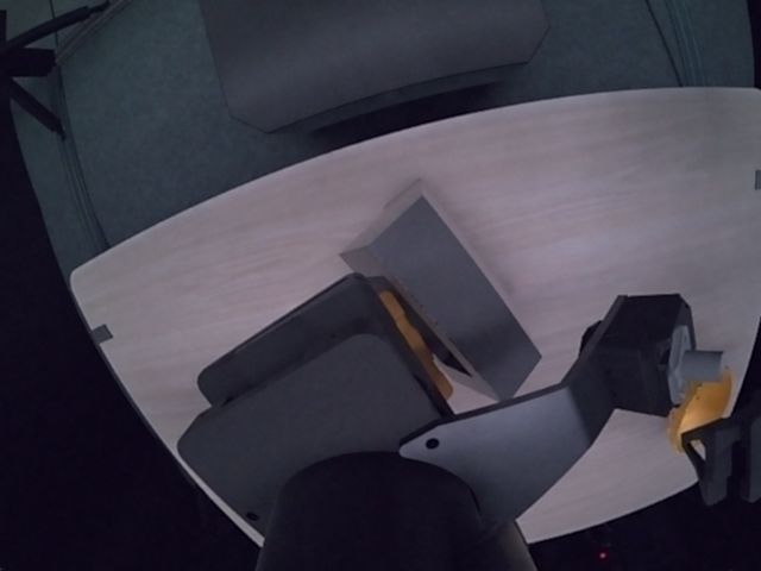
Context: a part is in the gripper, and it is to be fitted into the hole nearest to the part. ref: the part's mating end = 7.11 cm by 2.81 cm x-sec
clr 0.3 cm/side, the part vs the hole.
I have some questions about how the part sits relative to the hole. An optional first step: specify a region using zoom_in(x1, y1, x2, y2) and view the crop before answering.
zoom_in(320, 230, 510, 420)
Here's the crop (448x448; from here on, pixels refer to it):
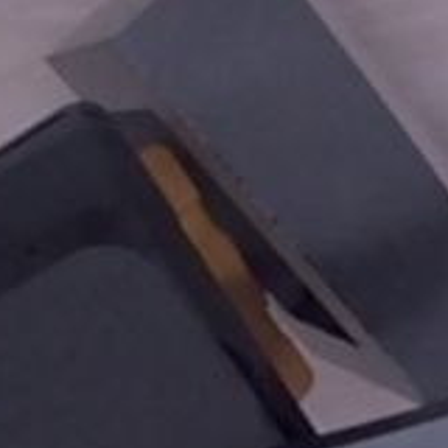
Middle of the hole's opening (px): [232, 230]
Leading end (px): [214, 266]
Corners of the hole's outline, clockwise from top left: [102, 110], [152, 108], [363, 350], [291, 319]
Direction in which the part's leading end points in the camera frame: [0.68, -0.55, 0.48]
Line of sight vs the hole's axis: 77 degrees
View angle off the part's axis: 64 degrees
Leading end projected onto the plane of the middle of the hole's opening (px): [239, 239]
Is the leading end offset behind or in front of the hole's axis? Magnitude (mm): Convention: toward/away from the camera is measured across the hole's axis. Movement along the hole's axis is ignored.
Hard to tell from this view: probably between 2.0 mm in front and 11.0 mm behind. I'd look again from closer, or from another side.
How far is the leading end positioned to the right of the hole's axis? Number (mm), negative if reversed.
2.6
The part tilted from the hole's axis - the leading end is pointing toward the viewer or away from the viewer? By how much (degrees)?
16 degrees away
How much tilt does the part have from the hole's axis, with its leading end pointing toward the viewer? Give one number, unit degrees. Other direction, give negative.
-16
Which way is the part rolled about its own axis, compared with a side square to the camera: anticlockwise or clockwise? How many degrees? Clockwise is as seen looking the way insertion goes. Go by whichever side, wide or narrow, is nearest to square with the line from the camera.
24 degrees clockwise
